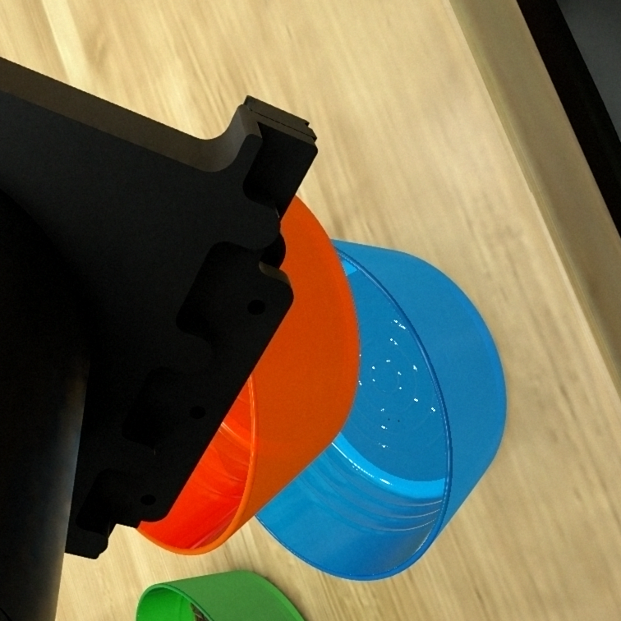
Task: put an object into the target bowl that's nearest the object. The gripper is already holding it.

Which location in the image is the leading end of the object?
(252, 317)

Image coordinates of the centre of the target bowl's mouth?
(299, 408)

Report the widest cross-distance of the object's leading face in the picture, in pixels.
298 px

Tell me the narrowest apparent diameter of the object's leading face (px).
180 px

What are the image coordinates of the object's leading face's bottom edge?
(300, 459)

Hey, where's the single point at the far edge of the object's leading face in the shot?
(182, 348)

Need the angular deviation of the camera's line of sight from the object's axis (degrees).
53°

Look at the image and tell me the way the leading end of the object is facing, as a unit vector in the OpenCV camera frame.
[0.80, -0.22, 0.56]

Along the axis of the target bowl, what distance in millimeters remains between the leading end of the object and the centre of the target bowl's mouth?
13.0 mm

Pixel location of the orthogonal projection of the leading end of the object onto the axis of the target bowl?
(270, 419)

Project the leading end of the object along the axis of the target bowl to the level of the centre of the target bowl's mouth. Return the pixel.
(282, 309)

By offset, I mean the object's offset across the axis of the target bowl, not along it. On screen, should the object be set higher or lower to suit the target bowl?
lower

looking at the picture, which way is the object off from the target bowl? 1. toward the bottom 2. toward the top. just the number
2

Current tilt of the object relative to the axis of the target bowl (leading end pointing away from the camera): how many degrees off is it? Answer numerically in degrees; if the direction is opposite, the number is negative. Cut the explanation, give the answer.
-1

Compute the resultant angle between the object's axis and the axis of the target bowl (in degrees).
1°
